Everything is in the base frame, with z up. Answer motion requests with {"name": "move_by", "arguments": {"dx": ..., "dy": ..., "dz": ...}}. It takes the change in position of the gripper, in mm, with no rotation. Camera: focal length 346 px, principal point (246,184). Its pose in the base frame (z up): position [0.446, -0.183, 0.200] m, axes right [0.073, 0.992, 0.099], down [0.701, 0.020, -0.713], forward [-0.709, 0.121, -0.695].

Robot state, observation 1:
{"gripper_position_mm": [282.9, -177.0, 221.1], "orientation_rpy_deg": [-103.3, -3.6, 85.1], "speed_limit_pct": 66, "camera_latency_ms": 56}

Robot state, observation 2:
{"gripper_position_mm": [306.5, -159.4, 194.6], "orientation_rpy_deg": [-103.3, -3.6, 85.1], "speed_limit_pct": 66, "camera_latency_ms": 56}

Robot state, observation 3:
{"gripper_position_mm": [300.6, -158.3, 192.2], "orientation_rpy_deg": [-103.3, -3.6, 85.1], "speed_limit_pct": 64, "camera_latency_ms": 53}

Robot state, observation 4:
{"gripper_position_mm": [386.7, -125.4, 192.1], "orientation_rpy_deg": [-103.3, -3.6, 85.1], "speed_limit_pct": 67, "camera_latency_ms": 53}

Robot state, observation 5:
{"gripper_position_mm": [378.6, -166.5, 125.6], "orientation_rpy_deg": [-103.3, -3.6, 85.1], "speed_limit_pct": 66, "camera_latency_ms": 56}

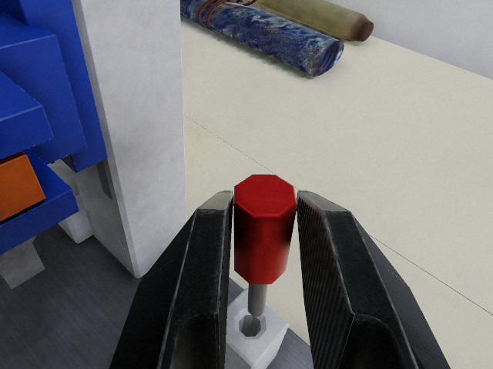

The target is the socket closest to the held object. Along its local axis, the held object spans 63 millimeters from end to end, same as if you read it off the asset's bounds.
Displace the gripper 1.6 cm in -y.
{"name": "move_by", "arguments": {"dx": 0.0, "dy": -16.0, "dz": 0.0}}
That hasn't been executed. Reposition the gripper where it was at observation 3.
{"name": "move_by", "arguments": {"dx": -78.0, "dy": 8.2, "dz": 66.6}}
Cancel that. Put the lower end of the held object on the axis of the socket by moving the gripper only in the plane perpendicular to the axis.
{"name": "move_by", "arguments": {"dx": -4.5, "dy": 0.4, "dz": 0.0}}
